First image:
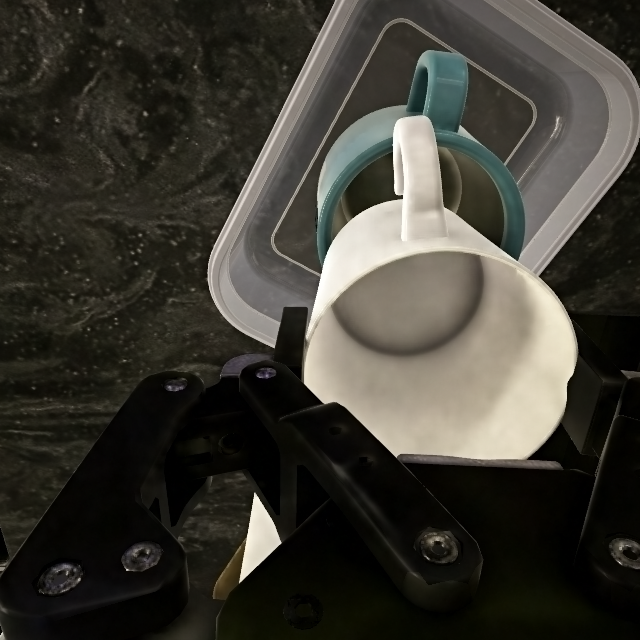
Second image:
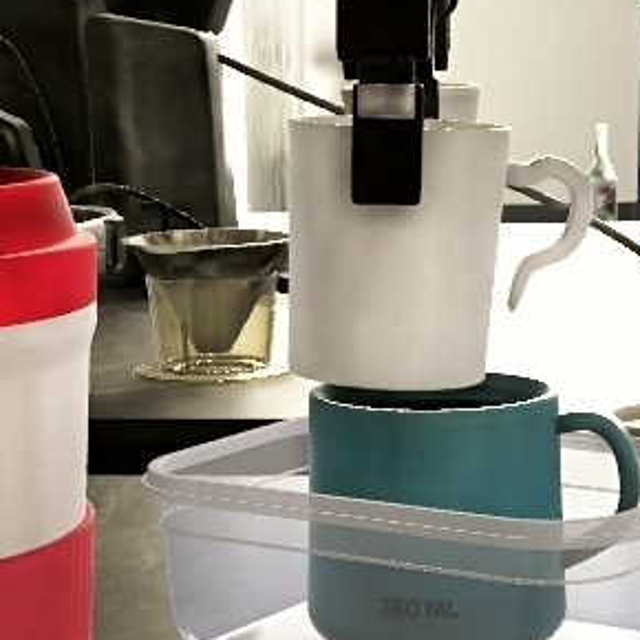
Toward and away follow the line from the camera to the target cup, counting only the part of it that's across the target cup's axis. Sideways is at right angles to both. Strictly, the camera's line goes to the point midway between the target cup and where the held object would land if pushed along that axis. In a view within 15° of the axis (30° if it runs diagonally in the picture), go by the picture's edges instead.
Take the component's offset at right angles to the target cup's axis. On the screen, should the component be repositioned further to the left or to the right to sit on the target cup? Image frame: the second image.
It should be repositioned further to the right.

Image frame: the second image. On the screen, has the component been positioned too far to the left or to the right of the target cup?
It has been positioned too far to the left.

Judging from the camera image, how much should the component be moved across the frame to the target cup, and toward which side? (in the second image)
15.4 mm toward the right

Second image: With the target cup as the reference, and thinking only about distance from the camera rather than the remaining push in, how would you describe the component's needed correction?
Closer to the camera

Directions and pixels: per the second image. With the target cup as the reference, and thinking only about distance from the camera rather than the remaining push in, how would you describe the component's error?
Further from the camera than the target

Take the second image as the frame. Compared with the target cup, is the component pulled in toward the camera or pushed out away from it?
Pushed out

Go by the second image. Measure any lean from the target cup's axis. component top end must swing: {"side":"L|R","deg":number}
{"side":"L","deg":4}
